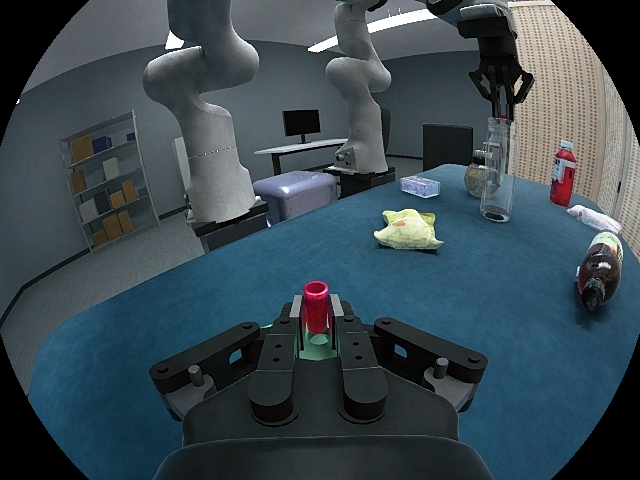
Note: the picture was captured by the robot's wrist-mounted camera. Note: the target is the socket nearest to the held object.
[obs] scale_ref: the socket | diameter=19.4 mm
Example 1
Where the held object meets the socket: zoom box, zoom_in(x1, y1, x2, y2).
zoom_in(270, 280, 370, 380)
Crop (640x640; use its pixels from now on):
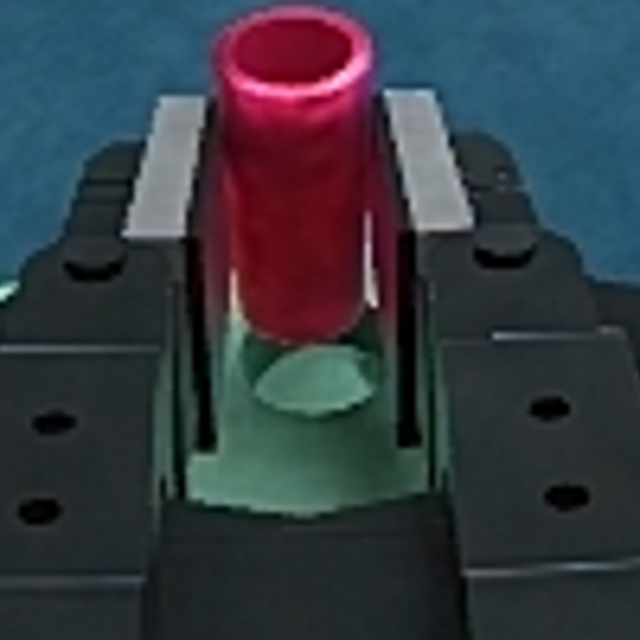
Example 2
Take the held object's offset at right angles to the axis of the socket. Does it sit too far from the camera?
No.
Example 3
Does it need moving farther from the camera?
Yes.
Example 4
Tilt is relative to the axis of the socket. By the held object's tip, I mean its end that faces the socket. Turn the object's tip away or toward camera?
away
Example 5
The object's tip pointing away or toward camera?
toward
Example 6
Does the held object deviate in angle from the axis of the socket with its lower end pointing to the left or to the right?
Left
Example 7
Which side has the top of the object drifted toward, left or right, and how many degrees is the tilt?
Right, 5.1°
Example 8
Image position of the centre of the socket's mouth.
(317, 350)
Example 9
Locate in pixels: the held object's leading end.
(301, 303)
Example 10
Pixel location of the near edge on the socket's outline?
(328, 411)
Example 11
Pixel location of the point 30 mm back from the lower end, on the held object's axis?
(293, 94)
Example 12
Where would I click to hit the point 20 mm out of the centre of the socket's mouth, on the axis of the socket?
(300, 241)
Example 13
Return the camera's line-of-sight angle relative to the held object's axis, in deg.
45.6 deg
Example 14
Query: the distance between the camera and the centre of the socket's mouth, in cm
18.4 cm
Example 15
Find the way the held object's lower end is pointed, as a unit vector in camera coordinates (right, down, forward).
[0.02, 0.92, 0.38]
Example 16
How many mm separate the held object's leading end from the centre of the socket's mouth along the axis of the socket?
13.9 mm
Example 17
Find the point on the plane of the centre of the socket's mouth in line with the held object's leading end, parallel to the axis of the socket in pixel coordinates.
(314, 377)
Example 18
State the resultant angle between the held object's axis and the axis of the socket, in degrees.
6.4 deg
